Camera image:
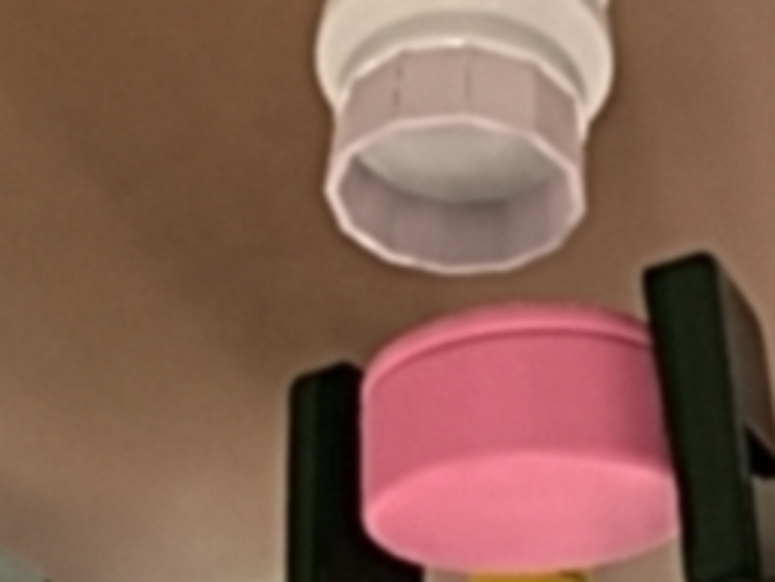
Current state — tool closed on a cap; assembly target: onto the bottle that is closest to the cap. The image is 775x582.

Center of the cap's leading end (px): (524, 382)
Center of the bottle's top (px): (455, 200)
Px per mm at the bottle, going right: 7.7
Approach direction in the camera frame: [0.04, -0.70, 0.72]
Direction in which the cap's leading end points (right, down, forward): [-0.04, -0.70, 0.71]
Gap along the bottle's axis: 22.9 mm
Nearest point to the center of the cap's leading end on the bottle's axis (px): (446, 353)
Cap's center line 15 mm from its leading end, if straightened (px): (523, 494)
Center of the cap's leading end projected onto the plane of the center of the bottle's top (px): (526, 233)

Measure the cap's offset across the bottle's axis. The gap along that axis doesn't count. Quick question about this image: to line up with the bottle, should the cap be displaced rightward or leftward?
It should be displaced leftward.

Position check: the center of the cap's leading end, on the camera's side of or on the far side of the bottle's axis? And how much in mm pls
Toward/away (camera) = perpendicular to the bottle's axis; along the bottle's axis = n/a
Far side, 6.6 mm

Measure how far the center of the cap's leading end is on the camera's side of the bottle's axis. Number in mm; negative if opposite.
-6.6

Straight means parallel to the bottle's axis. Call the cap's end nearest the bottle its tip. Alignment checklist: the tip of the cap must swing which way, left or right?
right
